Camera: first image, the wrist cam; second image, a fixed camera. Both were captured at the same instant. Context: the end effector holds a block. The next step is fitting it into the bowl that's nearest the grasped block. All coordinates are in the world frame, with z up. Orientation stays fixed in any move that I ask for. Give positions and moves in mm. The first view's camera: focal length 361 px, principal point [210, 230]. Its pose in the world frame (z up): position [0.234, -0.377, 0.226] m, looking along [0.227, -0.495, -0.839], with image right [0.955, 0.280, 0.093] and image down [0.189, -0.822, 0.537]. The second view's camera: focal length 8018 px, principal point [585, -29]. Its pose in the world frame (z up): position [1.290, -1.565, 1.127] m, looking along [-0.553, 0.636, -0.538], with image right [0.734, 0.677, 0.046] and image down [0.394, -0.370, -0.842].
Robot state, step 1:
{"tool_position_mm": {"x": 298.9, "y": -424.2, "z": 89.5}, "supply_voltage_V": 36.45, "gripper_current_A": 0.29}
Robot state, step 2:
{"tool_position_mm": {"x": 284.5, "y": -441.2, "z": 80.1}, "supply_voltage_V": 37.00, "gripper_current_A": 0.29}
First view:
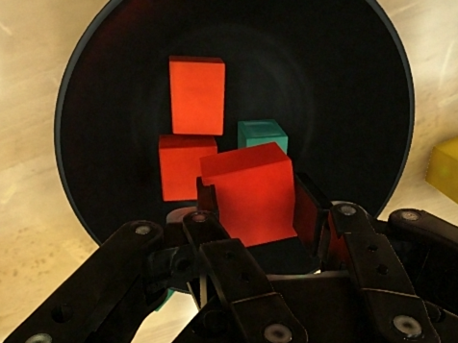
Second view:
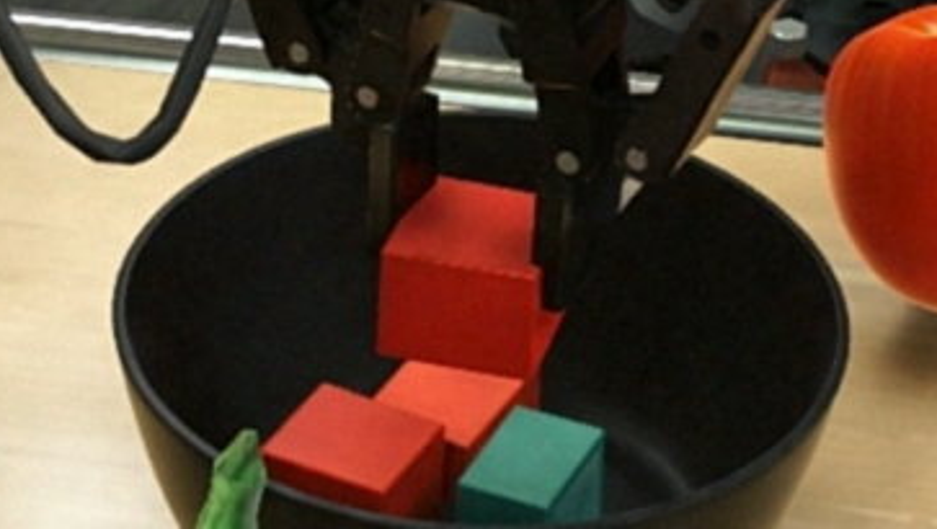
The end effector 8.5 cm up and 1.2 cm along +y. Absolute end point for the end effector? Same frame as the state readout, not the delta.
{"x": 284.5, "y": -429.2, "z": 165.1}

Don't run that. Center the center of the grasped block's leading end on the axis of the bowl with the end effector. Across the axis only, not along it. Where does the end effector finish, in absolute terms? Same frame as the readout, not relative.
{"x": 279.9, "y": -433.5, "z": 80.1}
